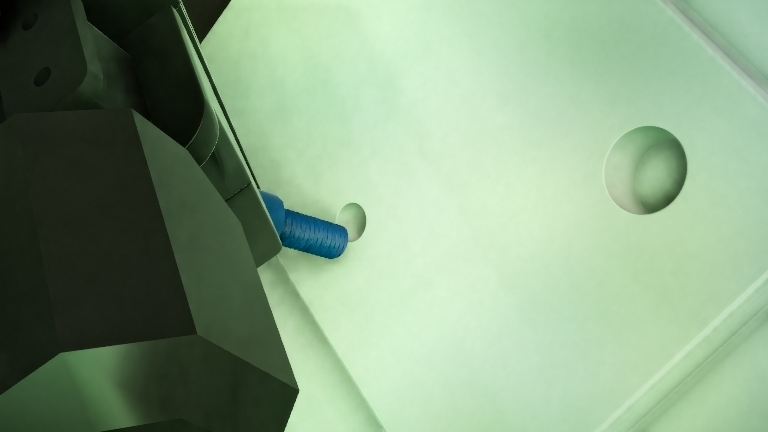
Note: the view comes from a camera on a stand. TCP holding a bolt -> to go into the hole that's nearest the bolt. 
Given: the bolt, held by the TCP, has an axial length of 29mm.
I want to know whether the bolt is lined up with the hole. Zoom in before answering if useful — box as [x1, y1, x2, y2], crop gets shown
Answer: [240, 190, 380, 330]
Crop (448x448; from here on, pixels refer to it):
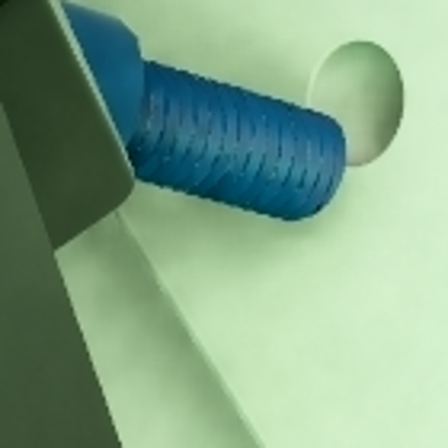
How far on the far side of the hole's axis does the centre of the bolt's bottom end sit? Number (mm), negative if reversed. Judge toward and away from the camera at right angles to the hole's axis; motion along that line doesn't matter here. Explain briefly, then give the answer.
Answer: Leading end at (308, 168), hole at (353, 103)
Gap along the axis ≈ 2.5 mm
Pushed straight in, it lands at (331, 171)
Its miss has a component of 12.2 px to the far side
Scale that way ≈ 10.43 px/mm
Offset = 12.2 / 10.43 = 1.2 mm
So: 1.2
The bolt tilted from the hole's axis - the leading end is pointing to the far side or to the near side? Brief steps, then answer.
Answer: If it were straight, the bolt would be seen about 42° from end-on
It's seen about 50° from end-on
Its back end leans 50 - 42 = 8° to the far side, so its leading end points to the near side
So: Near side
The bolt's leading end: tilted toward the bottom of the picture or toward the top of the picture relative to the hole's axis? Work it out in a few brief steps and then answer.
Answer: Leading end at (308, 168)
10 mm back along its center line: (203, 137)
If it were straight, that would be at (213, 155)
The difference has a component of 15.4 px toward the top of the picture
At about 14.36 px/mm, that's 15.4 / 14.36 = 1.1 mm
Its back end leans asin(1.1 / 10) = 6° that way, so its leading end points toward the bottom of the picture
So: Down
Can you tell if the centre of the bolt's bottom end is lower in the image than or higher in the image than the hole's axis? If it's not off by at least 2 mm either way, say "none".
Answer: Lower
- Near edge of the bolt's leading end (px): (345, 173)
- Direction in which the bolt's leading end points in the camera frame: [0.70, 0.23, 0.67]
